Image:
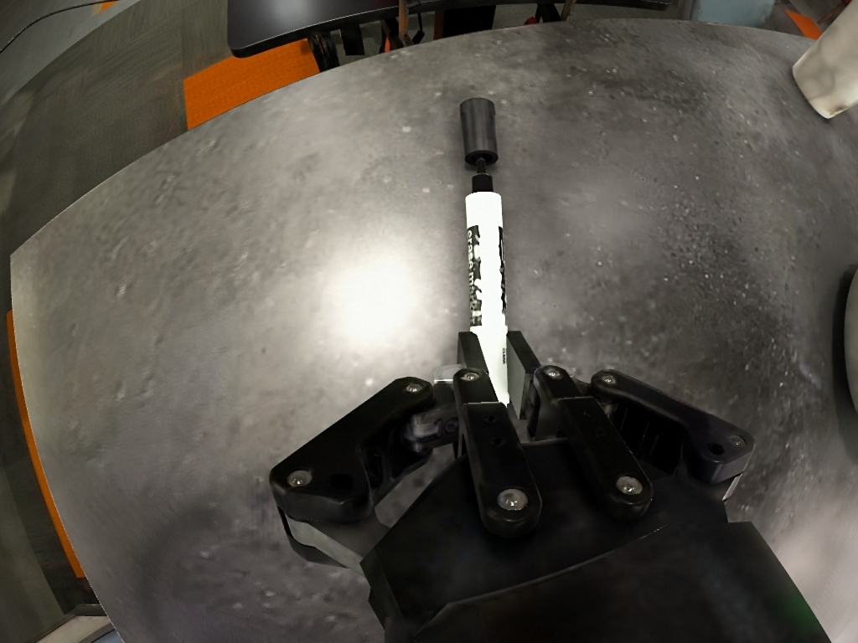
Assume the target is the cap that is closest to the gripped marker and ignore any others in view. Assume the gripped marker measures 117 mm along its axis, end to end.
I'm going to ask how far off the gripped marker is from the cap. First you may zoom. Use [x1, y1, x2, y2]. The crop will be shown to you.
[430, 120, 530, 220]
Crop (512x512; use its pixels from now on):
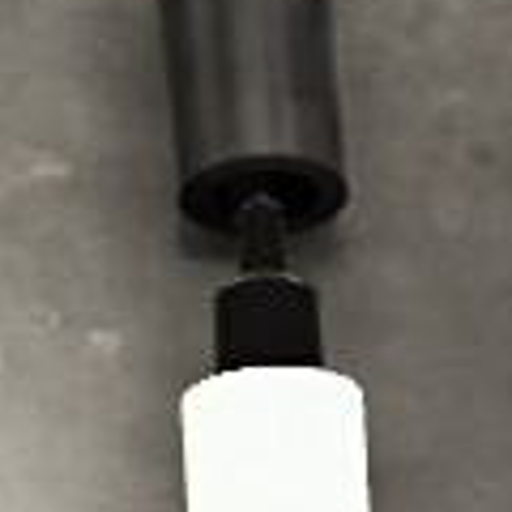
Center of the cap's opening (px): x=263, y=197
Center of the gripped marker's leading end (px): x=258, y=193
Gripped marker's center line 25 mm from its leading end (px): x=274, y=443
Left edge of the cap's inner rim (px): x=207, y=201
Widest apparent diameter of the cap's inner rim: 111 px
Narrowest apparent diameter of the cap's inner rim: 54 px
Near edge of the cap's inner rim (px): x=261, y=169
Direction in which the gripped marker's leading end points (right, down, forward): [-0.02, -1.00, 0.08]
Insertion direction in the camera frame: [-0.02, -0.99, 0.12]
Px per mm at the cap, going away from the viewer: 5.1
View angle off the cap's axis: 60 degrees
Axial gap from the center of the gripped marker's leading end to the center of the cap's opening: 2.5 mm
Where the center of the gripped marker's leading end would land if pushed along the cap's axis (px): x=256, y=170
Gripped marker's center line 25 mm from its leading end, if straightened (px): x=277, y=438
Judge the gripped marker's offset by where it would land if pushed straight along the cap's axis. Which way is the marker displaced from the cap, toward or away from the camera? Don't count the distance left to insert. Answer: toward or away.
toward
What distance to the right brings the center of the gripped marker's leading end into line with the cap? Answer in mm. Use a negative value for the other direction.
0.4
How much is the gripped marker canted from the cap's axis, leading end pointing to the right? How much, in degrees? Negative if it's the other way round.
1
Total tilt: 2 degrees
